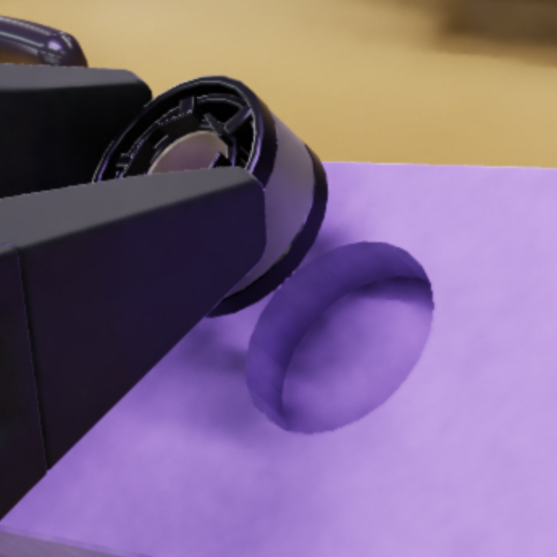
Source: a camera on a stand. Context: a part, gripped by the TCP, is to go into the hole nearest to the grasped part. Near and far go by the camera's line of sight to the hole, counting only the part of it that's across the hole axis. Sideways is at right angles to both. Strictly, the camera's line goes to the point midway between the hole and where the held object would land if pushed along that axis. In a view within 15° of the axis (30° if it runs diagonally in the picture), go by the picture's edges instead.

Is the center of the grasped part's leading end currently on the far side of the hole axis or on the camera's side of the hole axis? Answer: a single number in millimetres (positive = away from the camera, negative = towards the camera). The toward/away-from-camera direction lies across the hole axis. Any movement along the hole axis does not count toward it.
13.8
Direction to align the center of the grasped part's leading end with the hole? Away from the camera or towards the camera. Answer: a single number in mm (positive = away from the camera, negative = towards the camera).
-13.8
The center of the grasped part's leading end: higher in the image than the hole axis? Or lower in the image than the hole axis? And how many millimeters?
higher, 1.6 mm
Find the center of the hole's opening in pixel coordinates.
[337, 335]
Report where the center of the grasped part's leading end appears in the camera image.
[240, 226]
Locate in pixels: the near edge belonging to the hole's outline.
[395, 391]
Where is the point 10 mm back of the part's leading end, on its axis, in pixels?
[192, 182]
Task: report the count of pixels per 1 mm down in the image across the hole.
8.1
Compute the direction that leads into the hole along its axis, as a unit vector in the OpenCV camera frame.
[0.50, 0.46, 0.73]
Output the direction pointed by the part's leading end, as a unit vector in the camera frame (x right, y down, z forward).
[0.52, 0.45, 0.72]
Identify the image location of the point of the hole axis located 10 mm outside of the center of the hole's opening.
[293, 294]
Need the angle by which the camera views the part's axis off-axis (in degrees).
50°
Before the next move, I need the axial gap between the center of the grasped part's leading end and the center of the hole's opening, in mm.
11.5 mm
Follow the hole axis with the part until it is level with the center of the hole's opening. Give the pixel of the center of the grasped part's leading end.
[290, 273]
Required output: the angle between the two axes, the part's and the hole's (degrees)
1°
